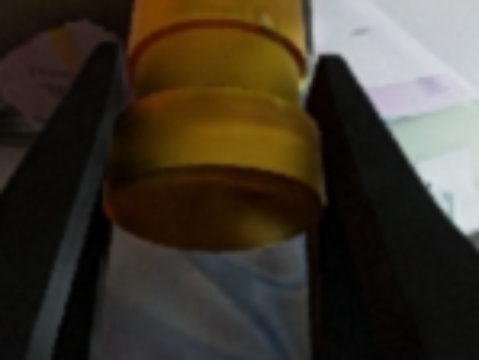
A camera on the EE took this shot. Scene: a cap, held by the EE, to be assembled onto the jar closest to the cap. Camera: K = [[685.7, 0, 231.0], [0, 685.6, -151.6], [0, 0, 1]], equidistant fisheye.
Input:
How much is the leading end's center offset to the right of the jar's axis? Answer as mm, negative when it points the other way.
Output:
0
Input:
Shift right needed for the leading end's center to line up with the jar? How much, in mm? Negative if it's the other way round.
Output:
0
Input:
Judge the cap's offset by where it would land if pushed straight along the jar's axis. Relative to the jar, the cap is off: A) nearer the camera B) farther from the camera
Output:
A
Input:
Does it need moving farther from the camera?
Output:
Yes.
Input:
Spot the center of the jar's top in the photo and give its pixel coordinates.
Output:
x=215, y=133
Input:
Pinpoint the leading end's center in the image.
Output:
x=215, y=144
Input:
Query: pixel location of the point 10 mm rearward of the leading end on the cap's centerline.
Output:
x=213, y=209
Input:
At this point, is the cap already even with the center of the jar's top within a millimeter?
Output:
No
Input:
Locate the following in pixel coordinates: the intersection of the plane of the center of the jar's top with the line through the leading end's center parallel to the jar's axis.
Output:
x=215, y=125
